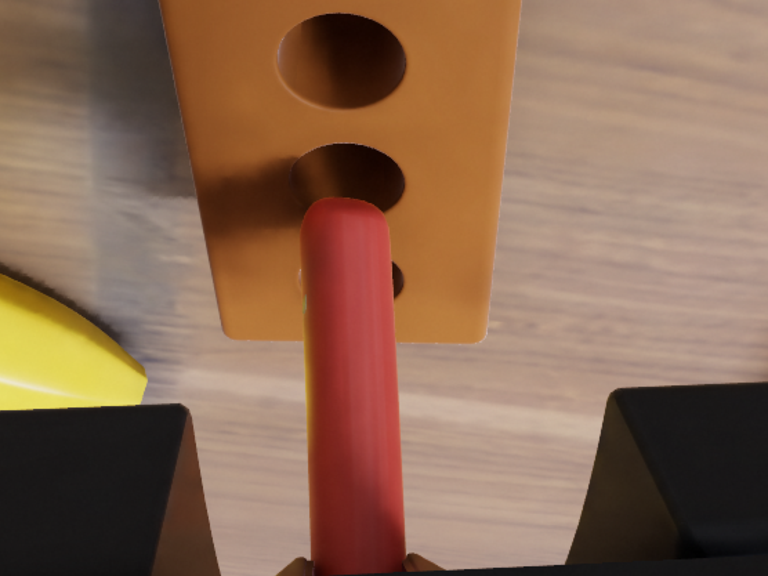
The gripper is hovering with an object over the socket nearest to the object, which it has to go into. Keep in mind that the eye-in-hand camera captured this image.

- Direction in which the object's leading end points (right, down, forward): [0.03, -0.84, 0.54]
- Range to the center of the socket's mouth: 18.3 cm
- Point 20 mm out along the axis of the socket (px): (341, 277)
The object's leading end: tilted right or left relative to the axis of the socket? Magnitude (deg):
1 degree left
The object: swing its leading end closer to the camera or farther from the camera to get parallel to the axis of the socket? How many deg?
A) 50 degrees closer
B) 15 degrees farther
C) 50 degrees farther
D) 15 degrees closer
B
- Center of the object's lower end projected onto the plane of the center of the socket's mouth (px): (344, 183)
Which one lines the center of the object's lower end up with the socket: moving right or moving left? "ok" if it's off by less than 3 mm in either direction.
ok
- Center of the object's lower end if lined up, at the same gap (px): (345, 204)
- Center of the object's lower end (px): (343, 204)
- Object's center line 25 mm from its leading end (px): (337, 348)
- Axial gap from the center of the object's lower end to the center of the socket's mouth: 4.8 mm
